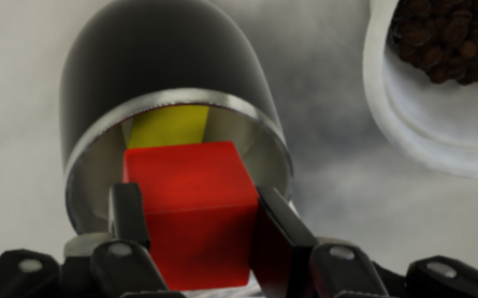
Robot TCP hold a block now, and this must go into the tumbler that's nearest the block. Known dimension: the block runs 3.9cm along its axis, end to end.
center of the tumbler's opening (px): (178, 197)
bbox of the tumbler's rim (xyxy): [70, 104, 289, 272]
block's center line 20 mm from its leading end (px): (183, 218)
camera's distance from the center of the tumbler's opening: 21.1 cm
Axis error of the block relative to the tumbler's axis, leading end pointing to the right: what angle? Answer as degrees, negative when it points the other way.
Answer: -1
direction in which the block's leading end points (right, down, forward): [-0.01, -0.53, 0.85]
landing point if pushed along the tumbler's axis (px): (172, 171)
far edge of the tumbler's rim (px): (193, 270)
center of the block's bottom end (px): (174, 180)
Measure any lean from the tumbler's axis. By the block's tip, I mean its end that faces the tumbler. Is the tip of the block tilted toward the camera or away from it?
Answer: away
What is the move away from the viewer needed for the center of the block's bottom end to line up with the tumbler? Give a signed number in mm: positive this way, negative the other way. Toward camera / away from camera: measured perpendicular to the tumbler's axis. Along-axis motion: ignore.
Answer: 11.6
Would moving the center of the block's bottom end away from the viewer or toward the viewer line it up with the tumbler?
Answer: away
